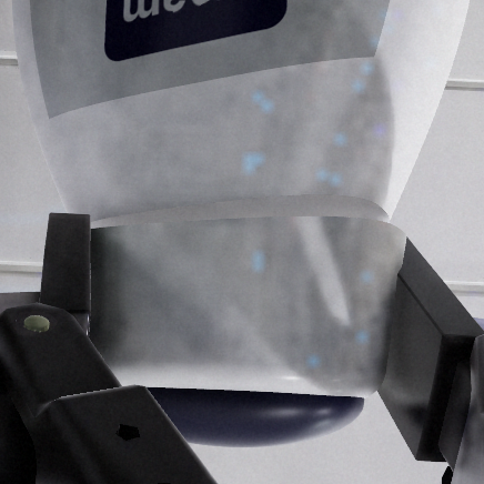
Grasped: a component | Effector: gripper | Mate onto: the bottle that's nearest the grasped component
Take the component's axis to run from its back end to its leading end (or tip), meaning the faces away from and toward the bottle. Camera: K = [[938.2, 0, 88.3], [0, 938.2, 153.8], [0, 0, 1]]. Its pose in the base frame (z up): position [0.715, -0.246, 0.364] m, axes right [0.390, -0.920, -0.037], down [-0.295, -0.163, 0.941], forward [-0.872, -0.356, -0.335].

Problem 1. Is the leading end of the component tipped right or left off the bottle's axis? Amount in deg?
Right, 1°
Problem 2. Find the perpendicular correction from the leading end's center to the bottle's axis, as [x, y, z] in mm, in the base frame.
[-12.8, -7.5, 0.0]
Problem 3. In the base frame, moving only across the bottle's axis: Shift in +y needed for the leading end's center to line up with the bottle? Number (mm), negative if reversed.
-7.5
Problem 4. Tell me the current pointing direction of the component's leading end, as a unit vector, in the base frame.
[0.08, 0.02, -1.00]
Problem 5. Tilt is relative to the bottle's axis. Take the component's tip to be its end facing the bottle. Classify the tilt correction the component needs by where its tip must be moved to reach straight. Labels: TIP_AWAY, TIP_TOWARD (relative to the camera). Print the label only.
TIP_AWAY
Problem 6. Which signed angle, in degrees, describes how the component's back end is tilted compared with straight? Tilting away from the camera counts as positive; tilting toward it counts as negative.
+5°
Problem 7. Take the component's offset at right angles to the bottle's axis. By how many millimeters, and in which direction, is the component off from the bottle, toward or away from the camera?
14.8 mm toward the camera
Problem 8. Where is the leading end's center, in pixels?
(226, 238)
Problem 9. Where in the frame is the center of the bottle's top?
(225, 228)
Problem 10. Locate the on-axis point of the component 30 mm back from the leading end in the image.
(224, 416)
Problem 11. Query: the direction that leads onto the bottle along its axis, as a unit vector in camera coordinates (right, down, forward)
[0.04, -0.94, 0.34]
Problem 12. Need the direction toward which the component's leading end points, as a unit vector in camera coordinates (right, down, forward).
[0.05, -0.97, 0.26]
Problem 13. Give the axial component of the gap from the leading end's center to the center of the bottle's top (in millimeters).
5.9 mm
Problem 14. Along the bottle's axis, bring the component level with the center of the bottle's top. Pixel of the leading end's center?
(225, 205)
